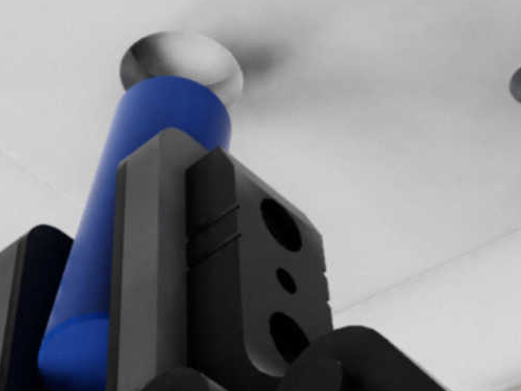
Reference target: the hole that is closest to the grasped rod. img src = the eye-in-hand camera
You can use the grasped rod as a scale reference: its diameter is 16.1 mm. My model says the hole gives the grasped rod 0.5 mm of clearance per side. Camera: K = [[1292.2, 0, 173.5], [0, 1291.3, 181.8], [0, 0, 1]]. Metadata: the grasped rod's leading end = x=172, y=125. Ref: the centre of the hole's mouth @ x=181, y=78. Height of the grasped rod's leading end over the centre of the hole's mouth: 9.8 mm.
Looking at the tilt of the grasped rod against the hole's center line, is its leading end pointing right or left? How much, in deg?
right, 2°

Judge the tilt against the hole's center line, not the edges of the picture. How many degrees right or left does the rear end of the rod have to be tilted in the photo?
2° right.

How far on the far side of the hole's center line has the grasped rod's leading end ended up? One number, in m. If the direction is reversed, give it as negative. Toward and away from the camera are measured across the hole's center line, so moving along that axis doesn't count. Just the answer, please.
0.000

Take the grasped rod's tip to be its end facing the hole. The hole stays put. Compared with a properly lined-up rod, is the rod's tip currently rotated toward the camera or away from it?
The tip is rotated 13° away from the camera.

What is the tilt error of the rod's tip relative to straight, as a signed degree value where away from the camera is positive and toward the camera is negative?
+13°

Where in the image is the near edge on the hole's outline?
x=188, y=32

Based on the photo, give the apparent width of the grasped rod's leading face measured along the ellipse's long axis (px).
119 px

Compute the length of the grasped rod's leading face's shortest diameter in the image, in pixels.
100 px

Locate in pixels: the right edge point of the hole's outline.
x=241, y=88

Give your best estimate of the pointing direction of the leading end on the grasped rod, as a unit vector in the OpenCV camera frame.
[0.13, -0.56, 0.82]

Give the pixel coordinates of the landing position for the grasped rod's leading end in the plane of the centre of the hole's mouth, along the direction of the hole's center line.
x=181, y=76

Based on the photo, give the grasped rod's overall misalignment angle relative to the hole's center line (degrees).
13°
